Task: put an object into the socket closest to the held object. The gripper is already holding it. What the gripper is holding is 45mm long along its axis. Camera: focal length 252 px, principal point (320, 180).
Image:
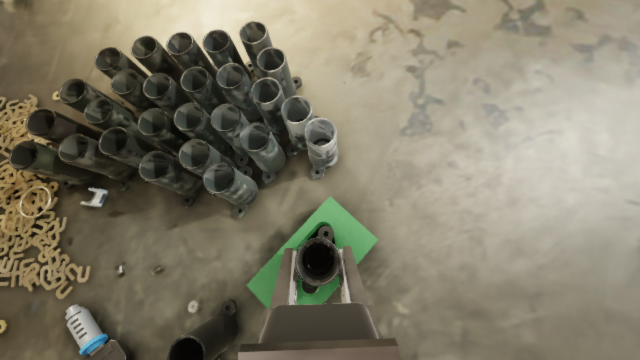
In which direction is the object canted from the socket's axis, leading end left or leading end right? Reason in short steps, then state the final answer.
Leading end at (318, 258)
30 mm back along its center line: (318, 260)
If it were straight, that would be at (314, 261)
The difference has a component of 3.6 px right
At about 1.93 px/mm, that's 3.6 / 1.93 = 1.9 mm
Its rear end leans asin(1.9 / 30) = 4° that way, so its leading end points left
Answer: left
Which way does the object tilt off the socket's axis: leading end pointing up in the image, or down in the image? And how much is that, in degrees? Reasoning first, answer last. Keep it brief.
Leading end at (318, 258)
30 mm back along its center line: (318, 260)
If it were straight, that would be at (314, 261)
The difference has a component of 1.4 px up in the image
At about 2.03 px/mm, that's 1.4 / 2.03 = 0.7 mm
Its rear end leans asin(0.7 / 30) = 1° that way, so its leading end points down in the image
Answer: down, 1 deg
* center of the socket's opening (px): (316, 258)
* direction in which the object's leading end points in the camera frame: [0.00, 0.27, 0.96]
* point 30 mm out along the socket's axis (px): (311, 261)
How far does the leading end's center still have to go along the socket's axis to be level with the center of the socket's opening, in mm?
Unclear when looking along the axis: probably 0 to 8 mm. A look from the side would settle it.
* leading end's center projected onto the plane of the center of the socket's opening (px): (318, 258)
